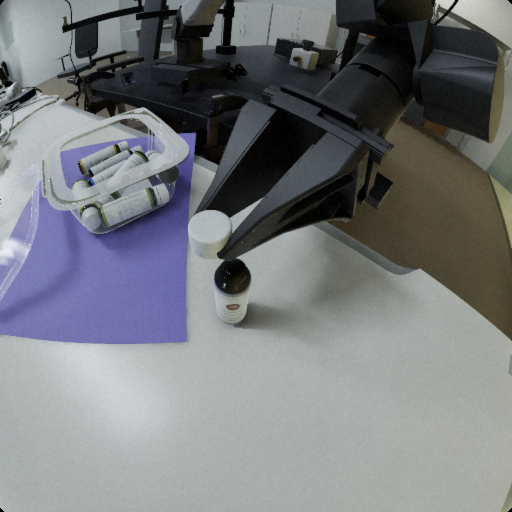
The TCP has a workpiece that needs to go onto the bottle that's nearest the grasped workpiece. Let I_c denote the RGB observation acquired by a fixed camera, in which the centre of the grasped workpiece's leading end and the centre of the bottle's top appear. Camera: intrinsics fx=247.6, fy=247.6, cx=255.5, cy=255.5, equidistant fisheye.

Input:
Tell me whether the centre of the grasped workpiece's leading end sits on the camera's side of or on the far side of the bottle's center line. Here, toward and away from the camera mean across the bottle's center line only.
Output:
Far side
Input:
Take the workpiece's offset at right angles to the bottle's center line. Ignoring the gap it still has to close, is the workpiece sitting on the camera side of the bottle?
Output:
No
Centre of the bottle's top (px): (233, 269)
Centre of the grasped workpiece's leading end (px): (210, 242)
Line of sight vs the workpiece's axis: 37.5°
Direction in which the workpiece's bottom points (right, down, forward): [-0.11, 0.56, 0.82]
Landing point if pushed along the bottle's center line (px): (212, 267)
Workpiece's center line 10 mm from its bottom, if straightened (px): (209, 229)
